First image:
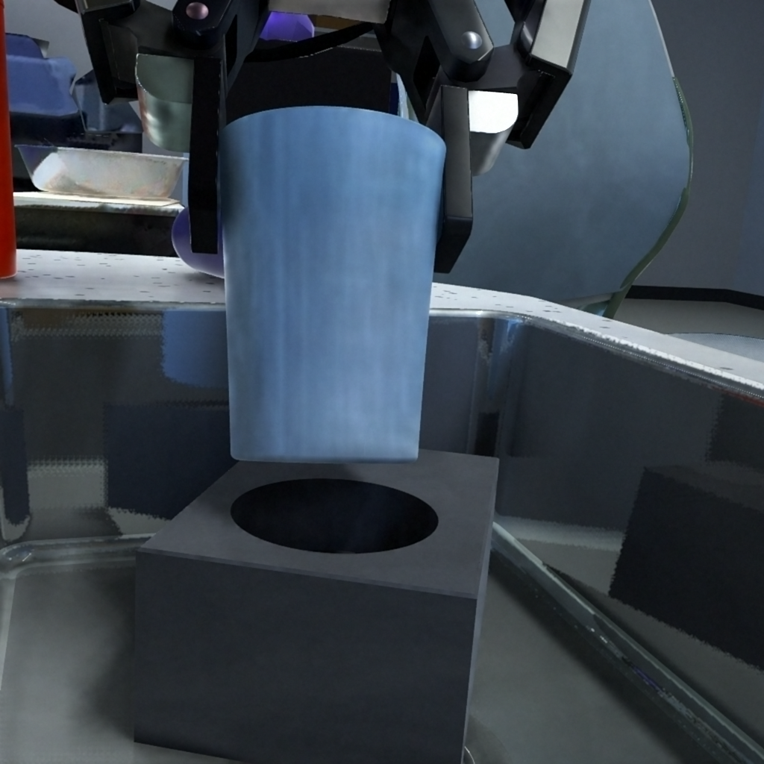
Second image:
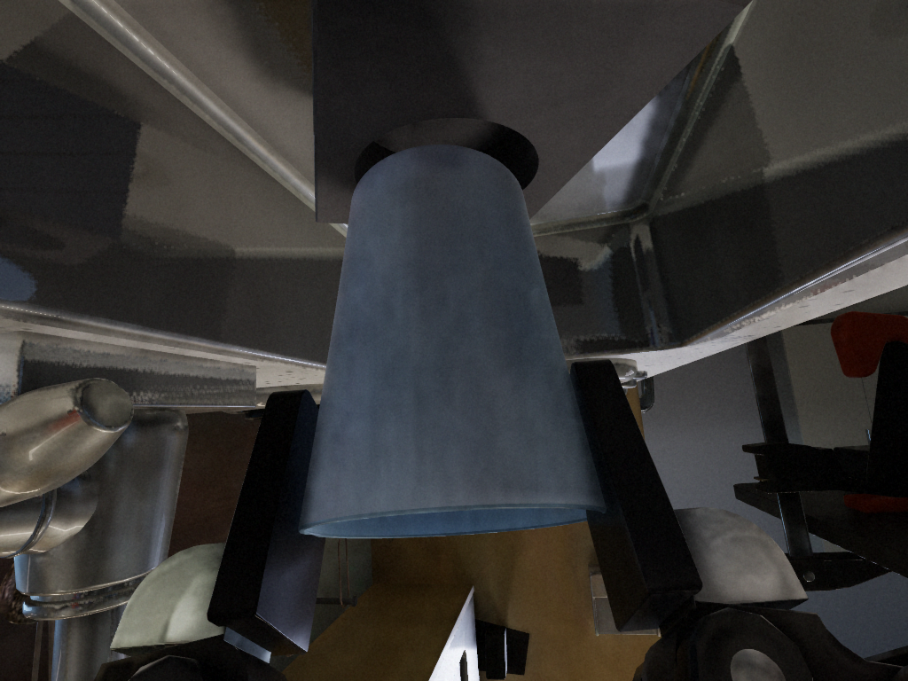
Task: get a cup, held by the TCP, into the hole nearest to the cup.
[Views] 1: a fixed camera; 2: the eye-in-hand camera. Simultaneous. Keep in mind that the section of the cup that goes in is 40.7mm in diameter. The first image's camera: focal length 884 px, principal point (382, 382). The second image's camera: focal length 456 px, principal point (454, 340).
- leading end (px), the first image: (324, 461)
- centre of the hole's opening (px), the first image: (335, 511)
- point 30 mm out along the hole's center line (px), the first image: (343, 371)
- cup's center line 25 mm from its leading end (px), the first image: (327, 342)
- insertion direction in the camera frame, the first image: [-0.07, 0.97, 0.21]
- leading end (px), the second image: (438, 211)
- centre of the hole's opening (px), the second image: (447, 176)
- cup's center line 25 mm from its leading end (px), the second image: (443, 306)
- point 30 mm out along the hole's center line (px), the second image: (456, 298)
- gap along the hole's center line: 10.1 mm
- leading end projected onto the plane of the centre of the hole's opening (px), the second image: (435, 170)
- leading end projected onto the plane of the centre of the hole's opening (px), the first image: (322, 506)

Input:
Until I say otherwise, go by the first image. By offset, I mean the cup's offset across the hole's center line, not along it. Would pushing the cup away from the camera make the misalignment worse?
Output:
Yes

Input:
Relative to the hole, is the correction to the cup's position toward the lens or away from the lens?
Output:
Toward the lens

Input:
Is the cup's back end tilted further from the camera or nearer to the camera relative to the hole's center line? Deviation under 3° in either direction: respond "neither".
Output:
further

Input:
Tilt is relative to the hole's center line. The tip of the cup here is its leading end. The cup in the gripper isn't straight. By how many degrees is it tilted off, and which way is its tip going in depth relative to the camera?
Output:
16°, tip toward the camera

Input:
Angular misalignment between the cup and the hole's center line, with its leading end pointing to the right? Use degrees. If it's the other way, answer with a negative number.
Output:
2

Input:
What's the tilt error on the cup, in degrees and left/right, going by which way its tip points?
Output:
2° right

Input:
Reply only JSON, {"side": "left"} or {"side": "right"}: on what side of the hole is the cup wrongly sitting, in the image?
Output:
{"side": "left"}

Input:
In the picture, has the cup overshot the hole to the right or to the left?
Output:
It has overshot to the left.

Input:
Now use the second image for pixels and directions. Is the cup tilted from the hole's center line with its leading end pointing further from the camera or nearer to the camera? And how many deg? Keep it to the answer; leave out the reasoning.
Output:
16° further

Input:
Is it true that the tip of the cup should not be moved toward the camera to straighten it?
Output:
No
